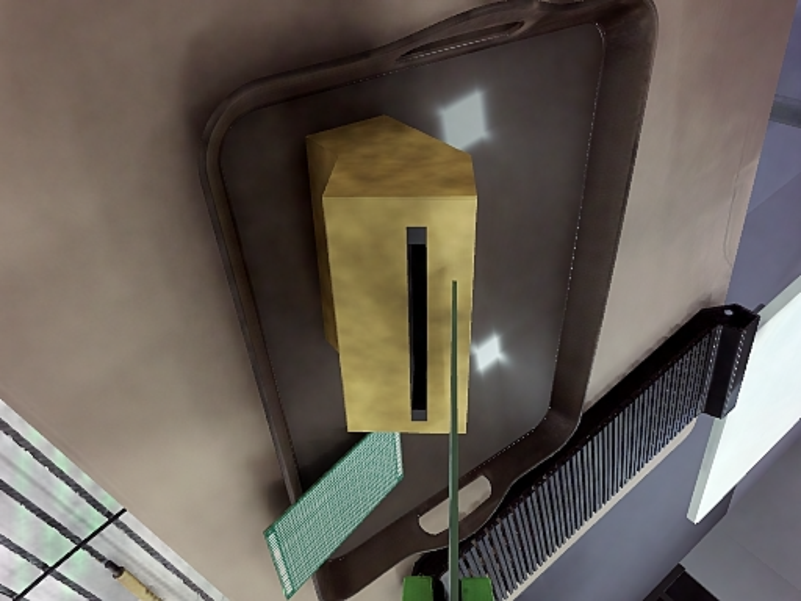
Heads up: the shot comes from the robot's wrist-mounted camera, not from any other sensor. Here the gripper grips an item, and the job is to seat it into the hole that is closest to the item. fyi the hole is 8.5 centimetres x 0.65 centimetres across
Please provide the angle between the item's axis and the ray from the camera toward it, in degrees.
42°

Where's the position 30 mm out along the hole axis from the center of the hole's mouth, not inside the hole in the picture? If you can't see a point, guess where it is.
(415, 383)

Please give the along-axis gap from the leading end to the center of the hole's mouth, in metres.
0.0135 m

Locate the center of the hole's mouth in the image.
(418, 335)

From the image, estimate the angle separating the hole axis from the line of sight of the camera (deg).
37°

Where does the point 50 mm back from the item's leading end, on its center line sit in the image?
(452, 466)

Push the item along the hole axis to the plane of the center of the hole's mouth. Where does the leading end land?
(452, 343)

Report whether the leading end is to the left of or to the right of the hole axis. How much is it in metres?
right, 0.0142 m

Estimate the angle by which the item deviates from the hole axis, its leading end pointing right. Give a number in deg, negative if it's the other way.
1

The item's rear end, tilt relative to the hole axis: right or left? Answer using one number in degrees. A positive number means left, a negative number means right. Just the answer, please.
1

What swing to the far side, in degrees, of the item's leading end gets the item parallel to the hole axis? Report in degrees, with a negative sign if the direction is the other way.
2

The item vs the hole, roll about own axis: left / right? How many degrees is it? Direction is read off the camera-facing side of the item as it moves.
0°

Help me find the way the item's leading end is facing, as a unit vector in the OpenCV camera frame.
[0.07, -0.59, 0.81]

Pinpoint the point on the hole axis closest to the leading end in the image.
(417, 355)

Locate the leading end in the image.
(452, 363)

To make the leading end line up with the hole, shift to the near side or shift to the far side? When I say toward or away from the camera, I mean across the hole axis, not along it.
near side

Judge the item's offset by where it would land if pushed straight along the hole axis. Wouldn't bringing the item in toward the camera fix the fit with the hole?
Yes
